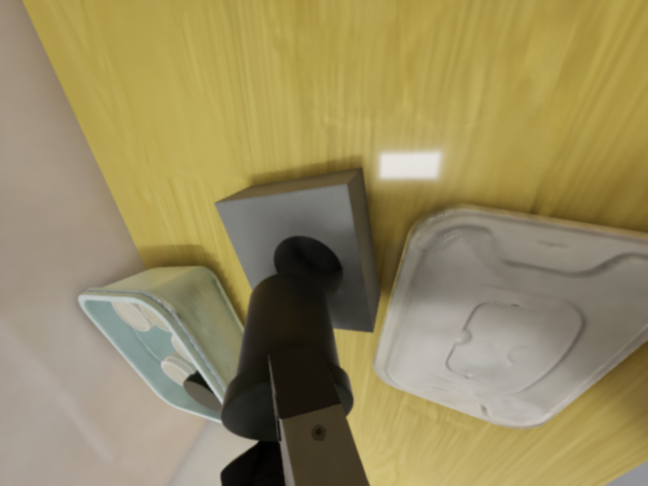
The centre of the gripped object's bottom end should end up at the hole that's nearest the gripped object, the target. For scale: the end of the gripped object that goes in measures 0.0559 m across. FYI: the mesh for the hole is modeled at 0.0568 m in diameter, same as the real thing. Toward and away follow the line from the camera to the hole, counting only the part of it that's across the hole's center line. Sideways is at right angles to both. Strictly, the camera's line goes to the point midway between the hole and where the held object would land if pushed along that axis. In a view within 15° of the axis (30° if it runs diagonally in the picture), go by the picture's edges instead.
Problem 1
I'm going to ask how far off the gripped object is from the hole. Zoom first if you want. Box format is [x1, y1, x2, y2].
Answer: [220, 190, 380, 350]
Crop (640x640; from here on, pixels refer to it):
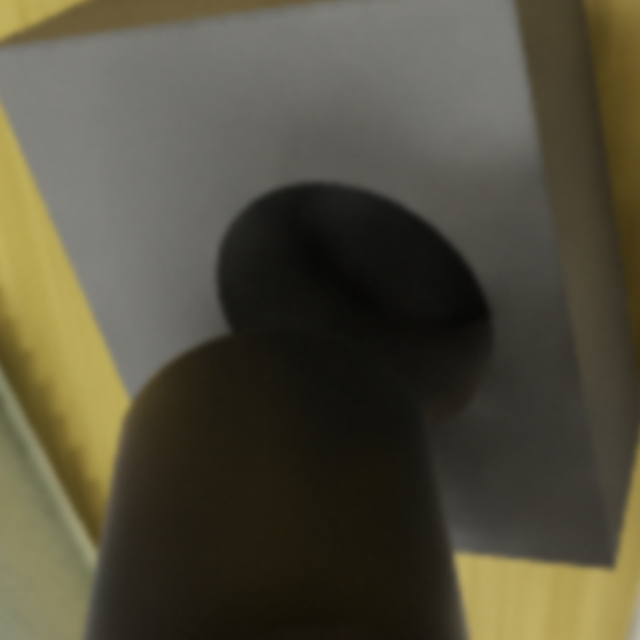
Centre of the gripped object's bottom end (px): [277, 439]
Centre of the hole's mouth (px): [349, 315]
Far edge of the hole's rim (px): [292, 400]
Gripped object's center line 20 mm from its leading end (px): [277, 526]
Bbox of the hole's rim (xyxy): [216, 183, 493, 432]
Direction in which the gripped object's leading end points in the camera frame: [-0.13, -0.53, 0.84]
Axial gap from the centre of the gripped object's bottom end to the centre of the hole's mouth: 19.1 mm
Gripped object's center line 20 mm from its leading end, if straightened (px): [223, 519]
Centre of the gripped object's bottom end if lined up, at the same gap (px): [307, 377]
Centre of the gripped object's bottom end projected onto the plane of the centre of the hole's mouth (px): [319, 375]
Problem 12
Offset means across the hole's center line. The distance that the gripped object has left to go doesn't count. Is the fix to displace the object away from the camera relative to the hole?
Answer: No
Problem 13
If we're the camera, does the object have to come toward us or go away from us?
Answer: toward us
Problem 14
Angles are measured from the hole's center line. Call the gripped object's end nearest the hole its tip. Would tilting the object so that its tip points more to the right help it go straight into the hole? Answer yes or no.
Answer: yes
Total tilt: 27°
